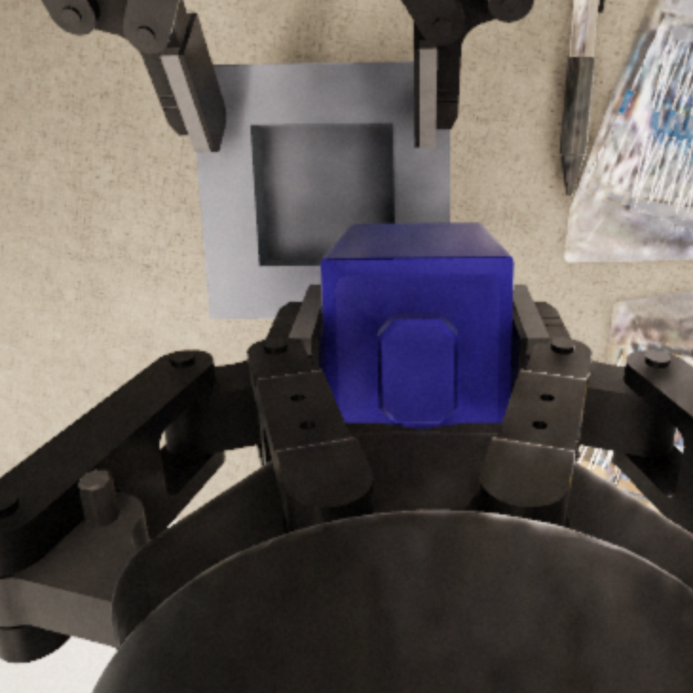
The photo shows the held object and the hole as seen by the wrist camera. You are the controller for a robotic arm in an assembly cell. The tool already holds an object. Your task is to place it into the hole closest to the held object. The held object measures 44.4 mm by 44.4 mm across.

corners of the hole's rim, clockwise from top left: (249, 124), (393, 121), (396, 265), (259, 266)
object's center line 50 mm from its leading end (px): (417, 323)
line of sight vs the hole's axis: 9°
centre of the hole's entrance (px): (324, 196)
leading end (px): (416, 288)

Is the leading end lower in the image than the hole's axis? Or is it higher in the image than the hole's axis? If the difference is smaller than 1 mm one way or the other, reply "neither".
lower

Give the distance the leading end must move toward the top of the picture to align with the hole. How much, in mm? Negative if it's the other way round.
30.0

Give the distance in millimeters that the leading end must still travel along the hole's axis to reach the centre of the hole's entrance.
Hard to tell when looking along the axis: roughly 4 to 30 mm. A look from the side would settle it.

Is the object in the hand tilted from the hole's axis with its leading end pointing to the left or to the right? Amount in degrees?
left, 1°
